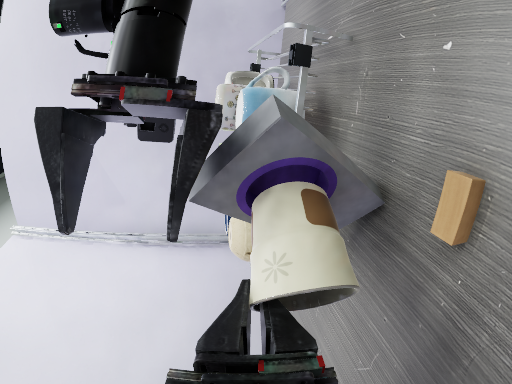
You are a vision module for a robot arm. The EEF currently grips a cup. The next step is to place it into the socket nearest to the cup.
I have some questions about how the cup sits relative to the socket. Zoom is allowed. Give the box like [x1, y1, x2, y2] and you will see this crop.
[180, 120, 400, 340]
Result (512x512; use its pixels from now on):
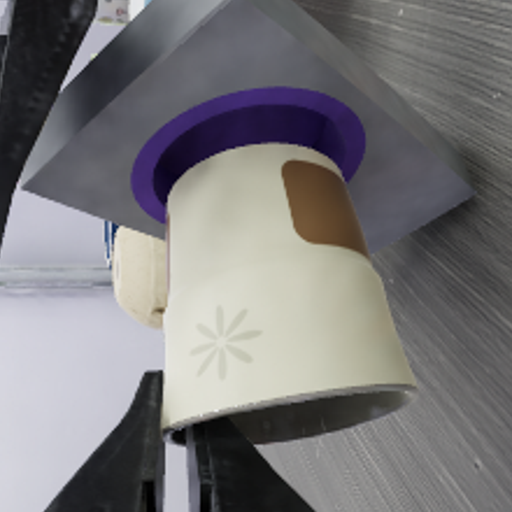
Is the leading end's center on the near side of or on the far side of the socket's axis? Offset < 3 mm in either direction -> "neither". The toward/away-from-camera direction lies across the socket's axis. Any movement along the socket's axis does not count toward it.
far side
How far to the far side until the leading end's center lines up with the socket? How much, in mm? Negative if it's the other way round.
-6.3
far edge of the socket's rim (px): (263, 220)
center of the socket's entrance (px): (251, 172)
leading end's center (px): (256, 194)
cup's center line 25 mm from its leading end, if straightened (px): (271, 255)
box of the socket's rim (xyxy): [152, 104, 345, 225]
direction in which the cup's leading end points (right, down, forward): [-0.06, -0.80, 0.60]
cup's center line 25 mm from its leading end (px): (265, 255)
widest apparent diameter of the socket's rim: 198 px
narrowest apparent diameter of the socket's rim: 114 px
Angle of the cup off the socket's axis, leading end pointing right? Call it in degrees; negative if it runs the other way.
4
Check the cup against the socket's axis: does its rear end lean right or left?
left
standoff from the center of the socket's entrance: 5.9 mm
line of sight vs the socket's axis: 55°
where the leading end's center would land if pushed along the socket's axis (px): (253, 181)
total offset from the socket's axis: 6.3 mm
